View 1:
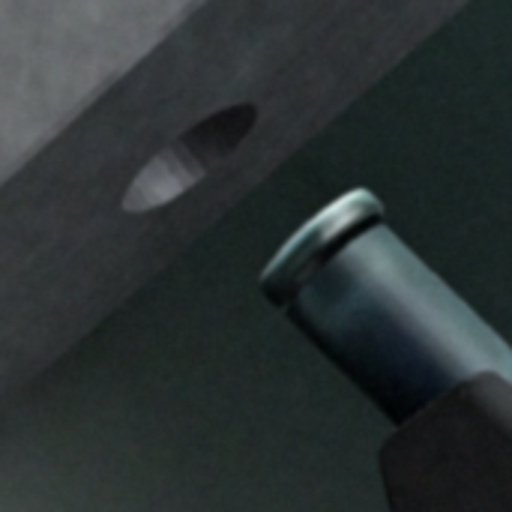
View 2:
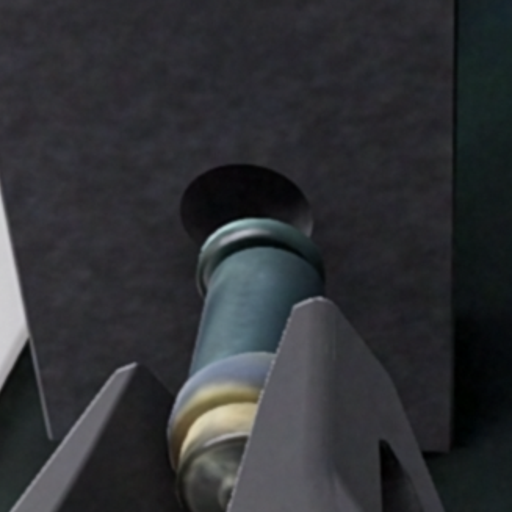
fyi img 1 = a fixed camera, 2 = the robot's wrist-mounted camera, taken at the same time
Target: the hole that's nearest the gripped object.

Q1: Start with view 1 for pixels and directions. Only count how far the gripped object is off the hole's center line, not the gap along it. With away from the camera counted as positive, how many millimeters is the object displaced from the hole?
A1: 2.3 mm
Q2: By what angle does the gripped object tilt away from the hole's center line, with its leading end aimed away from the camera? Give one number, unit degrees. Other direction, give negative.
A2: 0
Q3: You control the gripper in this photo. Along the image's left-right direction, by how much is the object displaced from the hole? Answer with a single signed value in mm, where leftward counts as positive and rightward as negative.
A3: -4.4 mm
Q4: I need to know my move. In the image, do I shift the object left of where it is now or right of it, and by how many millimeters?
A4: Left of it, 4.4 mm
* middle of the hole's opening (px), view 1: (190, 158)
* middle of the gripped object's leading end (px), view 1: (312, 238)
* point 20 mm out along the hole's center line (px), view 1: (316, 319)
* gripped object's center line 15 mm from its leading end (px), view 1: (417, 351)
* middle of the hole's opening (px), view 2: (246, 215)
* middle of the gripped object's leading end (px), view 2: (262, 267)
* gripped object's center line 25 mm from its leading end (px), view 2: (244, 429)
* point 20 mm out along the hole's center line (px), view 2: (230, 336)
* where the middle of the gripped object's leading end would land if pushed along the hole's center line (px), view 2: (270, 191)
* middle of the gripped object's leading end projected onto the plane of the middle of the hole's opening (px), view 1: (230, 135)
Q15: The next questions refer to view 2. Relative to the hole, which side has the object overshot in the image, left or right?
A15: Right
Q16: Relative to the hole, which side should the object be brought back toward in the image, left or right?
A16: Left
